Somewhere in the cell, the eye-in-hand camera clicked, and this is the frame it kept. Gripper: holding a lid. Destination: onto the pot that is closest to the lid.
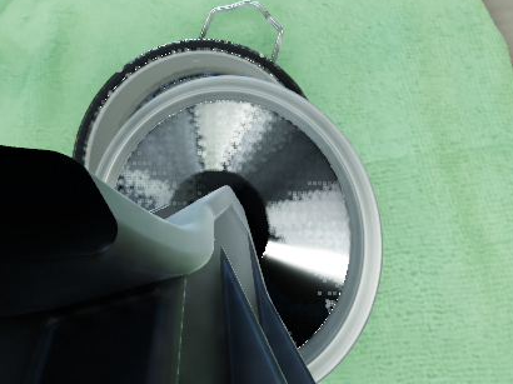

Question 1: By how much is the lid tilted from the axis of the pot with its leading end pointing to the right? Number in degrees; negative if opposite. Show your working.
Leading end at (219, 223)
10 mm back along its center line: (209, 227)
If it were straight, that would be at (214, 227)
The difference has a component of 5.7 px to the left
At about 3.31 px/mm, that's 5.7 / 3.31 = 1.7 mm
Its rear end leans asin(1.7 / 10) = 10° that way, so its leading end points to the right
Answer: 10

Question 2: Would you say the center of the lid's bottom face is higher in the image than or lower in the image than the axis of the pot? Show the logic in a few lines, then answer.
Leading end at (219, 223), pot at (194, 158)
Gap along the axis ≈ 16.2 mm
Pushed straight on, it lands at (224, 219)
Its miss has a component of 61.3 px toward the bottom of the picture
Scale that way ≈ 2.76 px/mm
Offset = 61.3 / 2.76 = 22.2 mm
Answer: lower

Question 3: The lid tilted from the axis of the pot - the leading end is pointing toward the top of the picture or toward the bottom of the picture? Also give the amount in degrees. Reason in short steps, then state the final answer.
Leading end at (219, 223)
10 mm back along its center line: (209, 227)
If it were straight, that would be at (214, 227)
The difference has a component of 0.7 px toward the bottom of the picture
At about 3.57 px/mm, that's 0.7 / 3.57 = 0.2 mm
Its rear end leans asin(0.2 / 10) = 1° that way, so its leading end points toward the top of the picture
Answer: up, 1 degree

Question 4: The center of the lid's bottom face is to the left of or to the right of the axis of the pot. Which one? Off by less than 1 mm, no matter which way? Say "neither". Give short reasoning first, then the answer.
Leading end at (219, 223), pot at (194, 158)
Gap along the axis ≈ 16.2 mm
Pushed straight on, it lands at (224, 219)
Its miss has a component of 31.7 px to the right
Scale that way ≈ 2.63 px/mm
Offset = 31.7 / 2.63 = 12.1 mm
Answer: right

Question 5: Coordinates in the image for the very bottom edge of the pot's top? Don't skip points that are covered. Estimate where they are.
(190, 304)

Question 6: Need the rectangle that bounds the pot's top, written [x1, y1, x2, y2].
[71, 37, 325, 302]

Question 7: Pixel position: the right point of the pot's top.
(326, 157)

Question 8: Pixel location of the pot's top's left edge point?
(70, 159)

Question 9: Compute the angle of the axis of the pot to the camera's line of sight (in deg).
12 degrees

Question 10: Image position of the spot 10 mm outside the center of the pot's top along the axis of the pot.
(188, 156)

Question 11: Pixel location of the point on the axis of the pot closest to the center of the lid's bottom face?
(184, 154)
